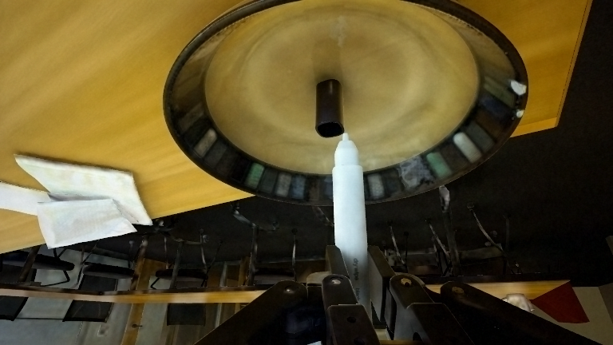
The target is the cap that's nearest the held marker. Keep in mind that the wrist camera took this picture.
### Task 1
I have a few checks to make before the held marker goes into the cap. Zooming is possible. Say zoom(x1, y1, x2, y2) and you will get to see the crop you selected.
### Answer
zoom(310, 100, 410, 200)
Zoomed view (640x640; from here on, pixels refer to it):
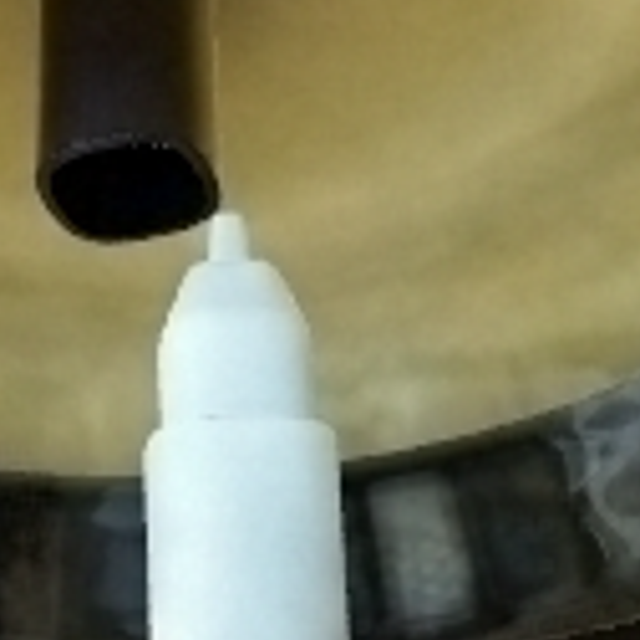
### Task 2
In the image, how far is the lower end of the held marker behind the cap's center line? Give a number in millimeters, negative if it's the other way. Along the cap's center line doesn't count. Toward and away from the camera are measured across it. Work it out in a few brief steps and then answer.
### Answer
Leading end at (227, 214), cap at (128, 191)
Gap along the axis ≈ 2.5 mm
Pushed straight in, it lands at (226, 194)
Its miss has a component of 7.4 px away from the viewer
Scale that way ≈ 5.76 px/mm
Offset = 7.4 / 5.76 = 1.3 mm
Final answer: +1.3
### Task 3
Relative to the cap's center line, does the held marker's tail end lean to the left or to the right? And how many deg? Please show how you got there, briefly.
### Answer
Leading end at (227, 214)
30 mm back along its center line: (241, 497)
If it were straight, that would be at (239, 481)
The difference has a component of 2.1 px to the right
At about 10.65 px/mm, that's 2.1 / 10.65 = 0.2 mm
Its tail end leans asin(0.2 / 30) = 0° that way
Final answer: 0 degrees
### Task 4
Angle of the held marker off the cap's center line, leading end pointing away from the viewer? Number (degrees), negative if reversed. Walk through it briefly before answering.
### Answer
If it were straight, the held marker would be seen about 56° from end-on
It's seen about 63° from end-on
Its tail end leans 63 - 56 = 7° away from the viewer, so its leading end points toward the viewer
Final answer: -7
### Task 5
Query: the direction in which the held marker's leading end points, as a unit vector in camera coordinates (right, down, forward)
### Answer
[0.00, -0.94, 0.34]
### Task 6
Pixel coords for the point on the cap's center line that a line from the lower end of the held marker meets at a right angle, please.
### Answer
(128, 211)
